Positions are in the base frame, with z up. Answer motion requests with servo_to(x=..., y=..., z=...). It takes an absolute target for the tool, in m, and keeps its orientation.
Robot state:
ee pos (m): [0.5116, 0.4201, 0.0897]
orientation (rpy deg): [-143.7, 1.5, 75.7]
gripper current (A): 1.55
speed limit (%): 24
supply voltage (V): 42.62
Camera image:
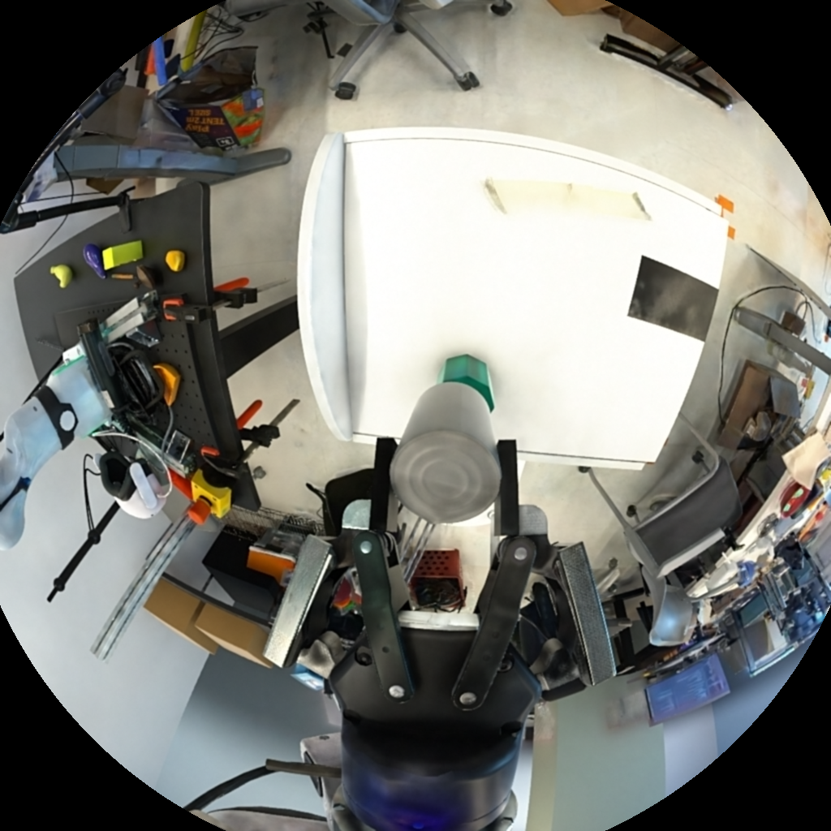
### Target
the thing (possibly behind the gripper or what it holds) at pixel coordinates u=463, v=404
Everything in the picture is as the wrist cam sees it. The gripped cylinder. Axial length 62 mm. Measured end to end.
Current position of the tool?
[0.5116, 0.4201, 0.0897]
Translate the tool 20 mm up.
servo_to(x=0.5116, y=0.4201, z=0.1097)
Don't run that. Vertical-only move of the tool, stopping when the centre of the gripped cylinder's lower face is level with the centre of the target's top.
servo_to(x=0.5116, y=0.4201, z=0.0588)
